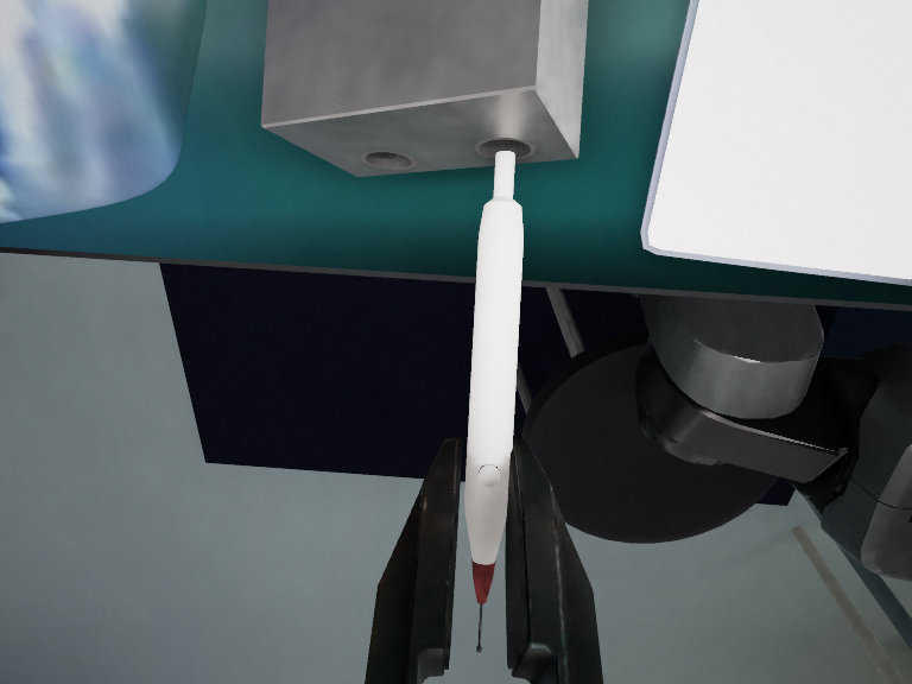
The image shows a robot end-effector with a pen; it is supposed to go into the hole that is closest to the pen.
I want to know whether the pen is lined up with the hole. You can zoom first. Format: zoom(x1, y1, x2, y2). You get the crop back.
zoom(400, 100, 650, 350)
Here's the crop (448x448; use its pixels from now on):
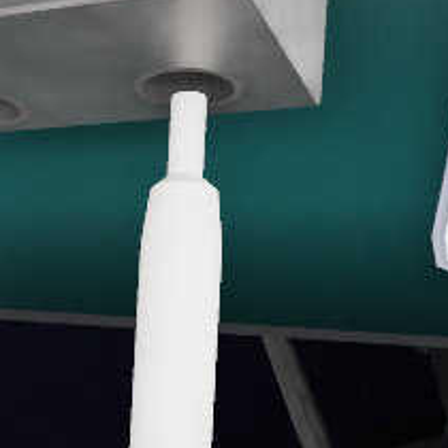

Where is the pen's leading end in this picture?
(189, 97)

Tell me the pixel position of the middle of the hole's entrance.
(188, 88)

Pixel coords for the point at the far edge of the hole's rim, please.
(187, 104)

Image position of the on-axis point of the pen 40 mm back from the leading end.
(174, 364)

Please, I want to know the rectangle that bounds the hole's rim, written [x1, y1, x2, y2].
[141, 71, 234, 104]

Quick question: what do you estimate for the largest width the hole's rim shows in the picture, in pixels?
94 px

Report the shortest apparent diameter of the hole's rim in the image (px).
33 px

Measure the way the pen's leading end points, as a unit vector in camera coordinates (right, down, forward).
[0.06, -1.00, 0.01]

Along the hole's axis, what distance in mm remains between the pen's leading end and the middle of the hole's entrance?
0.6 mm

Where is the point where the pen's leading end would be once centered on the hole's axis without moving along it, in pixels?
(187, 92)

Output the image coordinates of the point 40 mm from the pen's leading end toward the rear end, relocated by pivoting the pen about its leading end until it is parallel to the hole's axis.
(172, 364)

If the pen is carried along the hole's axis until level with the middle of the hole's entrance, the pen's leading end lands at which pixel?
(189, 93)

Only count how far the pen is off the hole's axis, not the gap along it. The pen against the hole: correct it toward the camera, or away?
toward the camera

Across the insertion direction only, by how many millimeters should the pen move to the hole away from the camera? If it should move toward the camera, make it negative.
-2.1 mm

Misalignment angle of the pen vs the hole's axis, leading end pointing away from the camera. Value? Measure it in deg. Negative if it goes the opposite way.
1
